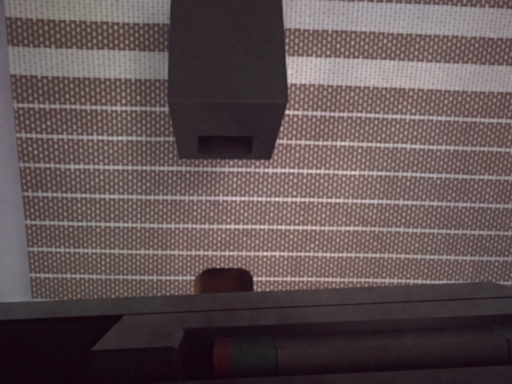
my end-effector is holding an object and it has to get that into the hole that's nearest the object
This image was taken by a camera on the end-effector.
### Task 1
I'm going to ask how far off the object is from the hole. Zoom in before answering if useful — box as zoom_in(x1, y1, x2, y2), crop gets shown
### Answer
zoom_in(90, 80, 310, 300)
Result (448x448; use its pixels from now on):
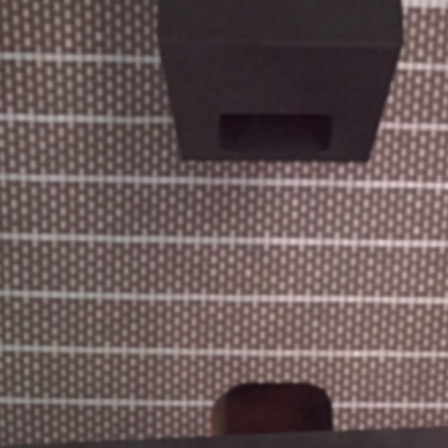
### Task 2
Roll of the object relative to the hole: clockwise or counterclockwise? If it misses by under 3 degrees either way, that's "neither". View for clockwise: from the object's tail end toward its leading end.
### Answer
clockwise
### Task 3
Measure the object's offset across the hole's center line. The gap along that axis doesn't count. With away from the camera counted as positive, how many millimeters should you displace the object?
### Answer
-8 mm
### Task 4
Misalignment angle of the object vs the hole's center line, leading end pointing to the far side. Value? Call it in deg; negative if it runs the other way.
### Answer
1
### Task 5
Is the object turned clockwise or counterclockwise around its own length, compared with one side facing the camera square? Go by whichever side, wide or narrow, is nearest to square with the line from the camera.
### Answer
clockwise
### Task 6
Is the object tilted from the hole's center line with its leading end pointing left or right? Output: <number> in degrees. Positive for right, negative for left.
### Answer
-1
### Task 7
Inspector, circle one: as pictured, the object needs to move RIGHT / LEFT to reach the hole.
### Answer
Right
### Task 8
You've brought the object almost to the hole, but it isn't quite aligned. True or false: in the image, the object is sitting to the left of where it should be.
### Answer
True
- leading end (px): [270, 387]
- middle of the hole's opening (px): [275, 133]
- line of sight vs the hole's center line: 65 degrees
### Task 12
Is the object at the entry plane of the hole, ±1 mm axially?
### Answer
no
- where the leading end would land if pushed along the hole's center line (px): [268, 157]
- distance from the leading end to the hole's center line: 8 mm
